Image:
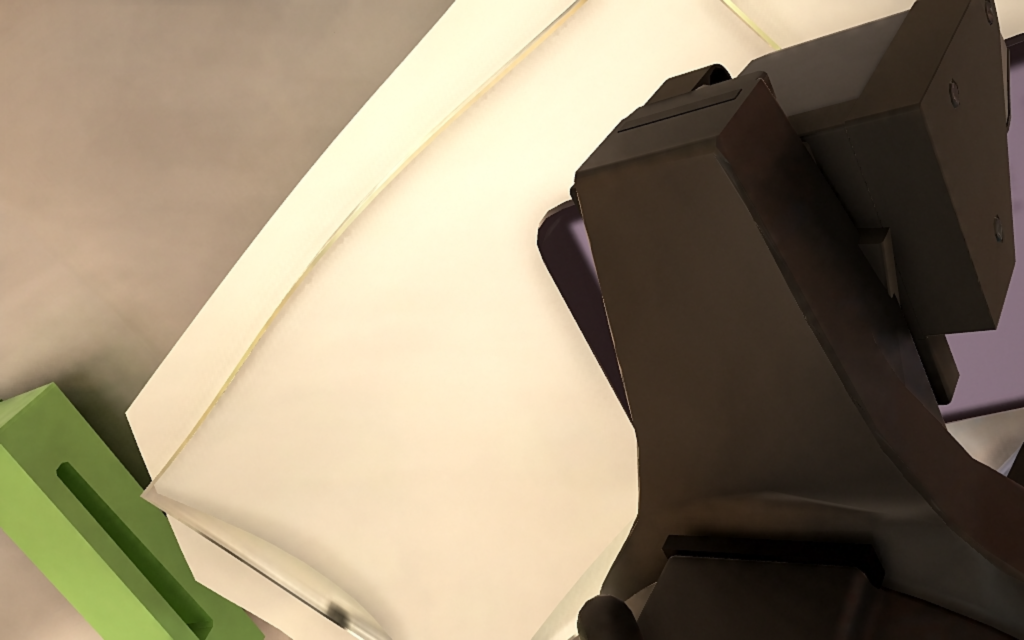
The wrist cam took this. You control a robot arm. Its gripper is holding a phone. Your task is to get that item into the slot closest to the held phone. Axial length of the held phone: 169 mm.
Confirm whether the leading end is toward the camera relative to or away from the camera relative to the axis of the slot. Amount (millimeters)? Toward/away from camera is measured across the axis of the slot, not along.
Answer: away, 1 mm
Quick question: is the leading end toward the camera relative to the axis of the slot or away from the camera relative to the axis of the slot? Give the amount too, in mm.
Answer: away, 1 mm
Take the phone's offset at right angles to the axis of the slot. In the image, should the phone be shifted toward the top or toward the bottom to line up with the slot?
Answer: Toward the bottom
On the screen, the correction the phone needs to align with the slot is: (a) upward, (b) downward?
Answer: (b) downward
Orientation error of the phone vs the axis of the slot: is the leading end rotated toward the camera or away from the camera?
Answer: toward
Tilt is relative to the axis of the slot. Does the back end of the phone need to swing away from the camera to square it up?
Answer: No
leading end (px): [598, 354]
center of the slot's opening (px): [139, 551]
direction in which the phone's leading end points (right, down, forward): [-0.84, 0.26, 0.47]
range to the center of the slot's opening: 34.4 cm
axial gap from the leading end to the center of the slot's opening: 176 mm
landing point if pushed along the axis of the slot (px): [128, 480]
